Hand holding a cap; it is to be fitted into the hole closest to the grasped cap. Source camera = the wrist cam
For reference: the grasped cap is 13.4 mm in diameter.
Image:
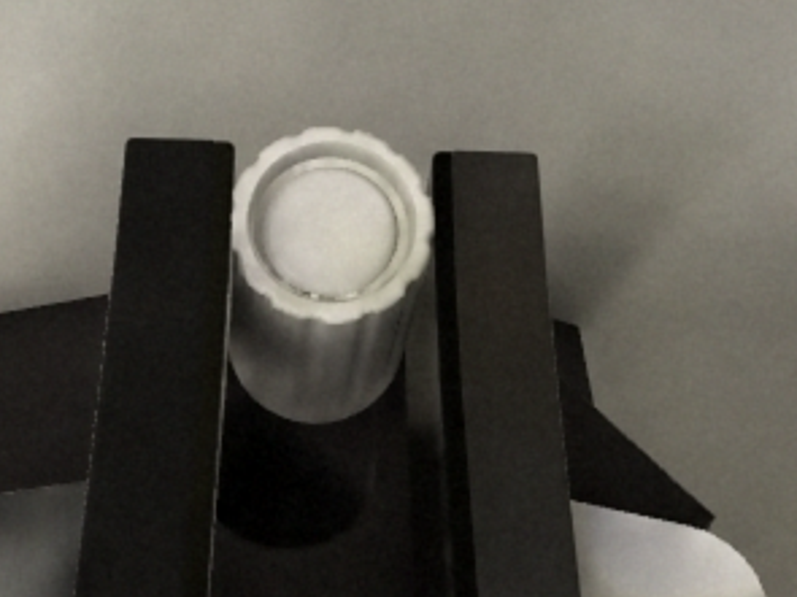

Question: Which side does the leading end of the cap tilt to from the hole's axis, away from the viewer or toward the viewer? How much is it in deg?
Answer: 16° away
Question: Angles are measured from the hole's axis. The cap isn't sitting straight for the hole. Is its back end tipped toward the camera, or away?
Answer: Toward
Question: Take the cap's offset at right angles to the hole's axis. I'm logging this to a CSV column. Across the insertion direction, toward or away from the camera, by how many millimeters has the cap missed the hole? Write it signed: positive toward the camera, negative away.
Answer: -4.7
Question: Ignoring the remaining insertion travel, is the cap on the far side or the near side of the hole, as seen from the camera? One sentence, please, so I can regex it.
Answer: It is on the far side.
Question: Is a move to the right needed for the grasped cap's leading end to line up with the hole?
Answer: no
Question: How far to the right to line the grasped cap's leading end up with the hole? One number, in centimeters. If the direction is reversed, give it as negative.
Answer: -0.11
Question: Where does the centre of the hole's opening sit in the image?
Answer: [286, 465]
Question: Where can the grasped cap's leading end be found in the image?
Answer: [316, 337]
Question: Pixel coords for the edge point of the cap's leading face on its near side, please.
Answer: [305, 424]
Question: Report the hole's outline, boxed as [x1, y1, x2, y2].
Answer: [197, 386, 375, 548]
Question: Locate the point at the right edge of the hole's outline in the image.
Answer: [375, 474]
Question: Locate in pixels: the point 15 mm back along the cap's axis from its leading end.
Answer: [324, 279]
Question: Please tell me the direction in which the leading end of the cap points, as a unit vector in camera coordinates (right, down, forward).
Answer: [-0.11, 0.39, 0.91]
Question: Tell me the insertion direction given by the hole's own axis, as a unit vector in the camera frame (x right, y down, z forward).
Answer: [-0.13, 0.63, 0.77]
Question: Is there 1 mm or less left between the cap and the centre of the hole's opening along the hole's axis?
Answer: no
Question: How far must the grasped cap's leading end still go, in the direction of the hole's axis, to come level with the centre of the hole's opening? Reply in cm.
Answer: 1.20 cm
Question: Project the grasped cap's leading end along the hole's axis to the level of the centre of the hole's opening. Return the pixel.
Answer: [306, 414]
